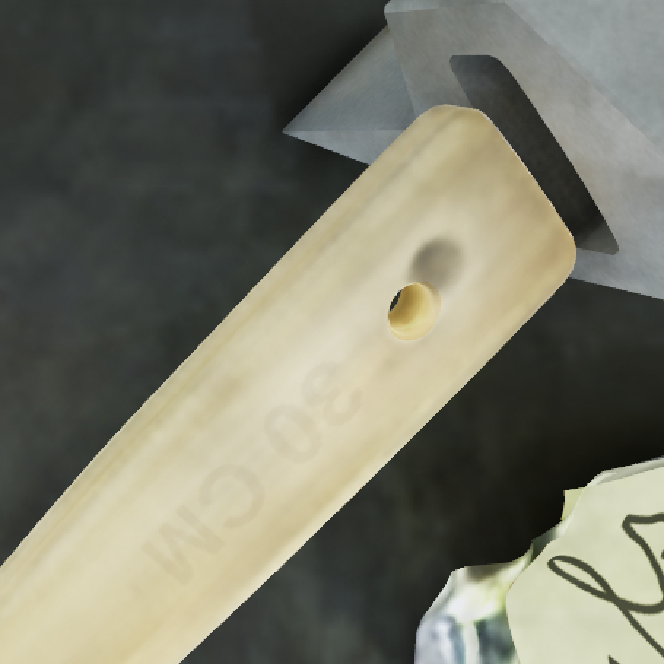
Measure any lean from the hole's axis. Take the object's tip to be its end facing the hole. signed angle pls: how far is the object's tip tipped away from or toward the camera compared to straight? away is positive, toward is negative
-4°

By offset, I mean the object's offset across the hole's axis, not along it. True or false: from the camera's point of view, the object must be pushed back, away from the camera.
True

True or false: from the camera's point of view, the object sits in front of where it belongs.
True
